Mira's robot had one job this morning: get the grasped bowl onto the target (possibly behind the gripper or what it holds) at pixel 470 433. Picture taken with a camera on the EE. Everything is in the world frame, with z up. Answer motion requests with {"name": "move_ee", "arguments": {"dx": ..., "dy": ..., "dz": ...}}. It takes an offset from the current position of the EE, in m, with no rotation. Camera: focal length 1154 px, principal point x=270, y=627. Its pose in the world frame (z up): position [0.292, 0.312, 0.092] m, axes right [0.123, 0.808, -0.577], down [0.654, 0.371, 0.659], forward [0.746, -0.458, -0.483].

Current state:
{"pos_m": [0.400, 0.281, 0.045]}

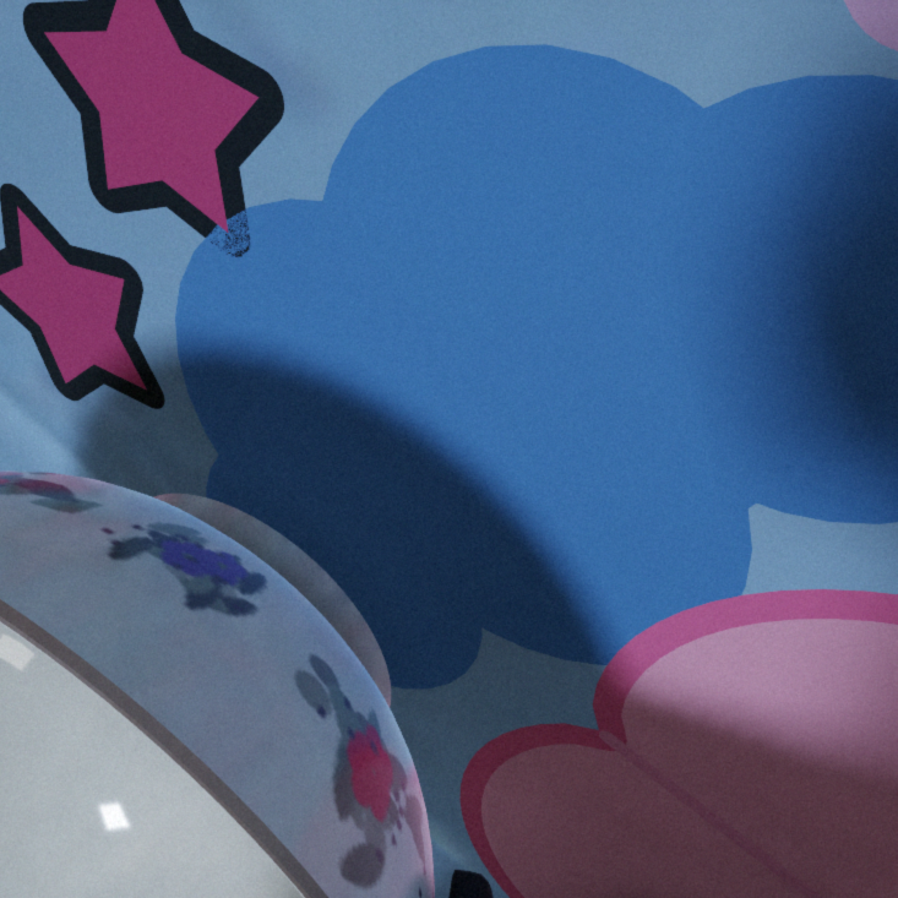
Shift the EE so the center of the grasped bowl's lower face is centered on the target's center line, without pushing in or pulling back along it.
{"name": "move_ee", "arguments": {"dx": -0.018, "dy": 0.016, "dz": 0.000}}

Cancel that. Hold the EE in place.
{"name": "move_ee", "arguments": {"dx": 0.000, "dy": 0.000, "dz": 0.000}}
